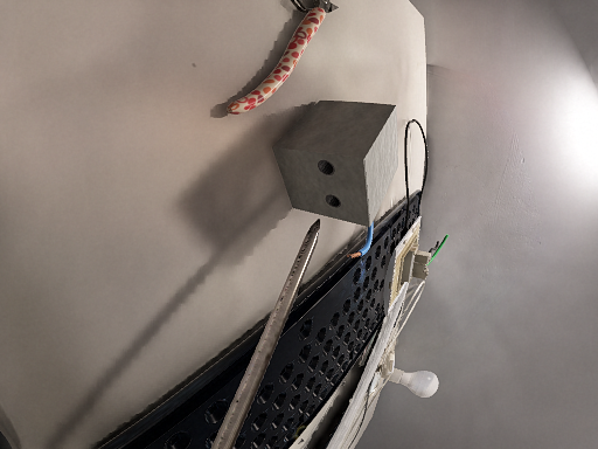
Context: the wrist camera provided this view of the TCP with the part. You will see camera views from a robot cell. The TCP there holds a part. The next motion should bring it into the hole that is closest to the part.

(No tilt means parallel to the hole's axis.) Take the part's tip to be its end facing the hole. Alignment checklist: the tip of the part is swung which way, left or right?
left
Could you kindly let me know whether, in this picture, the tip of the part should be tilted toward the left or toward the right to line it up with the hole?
The tip should be tilted toward the right.
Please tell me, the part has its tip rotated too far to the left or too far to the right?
Too far to the left.
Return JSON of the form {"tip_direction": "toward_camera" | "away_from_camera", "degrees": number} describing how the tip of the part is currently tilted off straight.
{"tip_direction": "away_from_camera", "degrees": 11.5}
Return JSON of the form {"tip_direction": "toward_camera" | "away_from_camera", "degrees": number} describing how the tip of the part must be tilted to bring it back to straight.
{"tip_direction": "toward_camera", "degrees": 11.5}
